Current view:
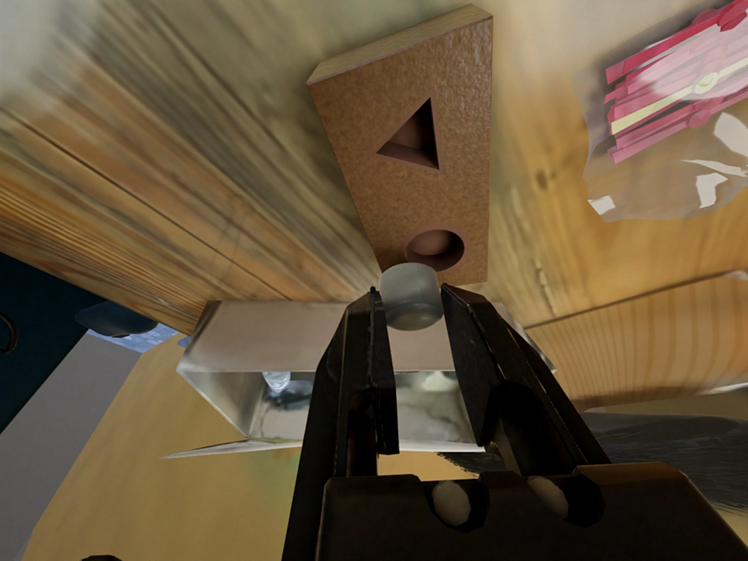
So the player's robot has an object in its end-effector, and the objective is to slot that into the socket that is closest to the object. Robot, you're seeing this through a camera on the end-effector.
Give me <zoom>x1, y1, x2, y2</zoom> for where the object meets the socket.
<zoom>350, 170, 560, 380</zoom>
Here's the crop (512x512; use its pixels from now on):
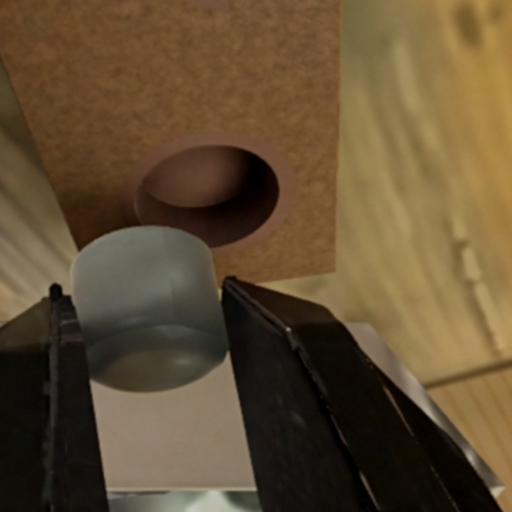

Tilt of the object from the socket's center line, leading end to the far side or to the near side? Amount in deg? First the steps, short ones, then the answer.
Leading end at [140, 266]
10 mm back along its center line: [147, 322]
If it were straight, that would be at [142, 317]
The difference has a component of 5.9 px to the far side
At about 4.09 px/mm, that's 5.9 / 4.09 = 1.4 mm
Its tail end leans asin(1.4 / 10) = 8° that way, so its leading end points to the near side
=> 8° to the near side

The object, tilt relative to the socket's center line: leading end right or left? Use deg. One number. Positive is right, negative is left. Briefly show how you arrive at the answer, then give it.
Leading end at [140, 266]
10 mm back along its center line: [147, 322]
If it were straight, that would be at [142, 317]
The difference has a component of 3.7 px right
At about 6.87 px/mm, that's 3.7 / 6.87 = 0.5 mm
Its tail end leans asin(0.5 / 10) = 3° that way, so its leading end points left
=> -3
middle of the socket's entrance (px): [205, 201]
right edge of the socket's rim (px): [279, 193]
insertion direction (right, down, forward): [0.04, -0.76, 0.65]
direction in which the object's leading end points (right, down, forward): [-0.04, -0.84, 0.55]

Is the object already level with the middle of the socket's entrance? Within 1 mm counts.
no
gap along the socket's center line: 13.2 mm
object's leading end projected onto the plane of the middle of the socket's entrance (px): [137, 206]
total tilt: 9°
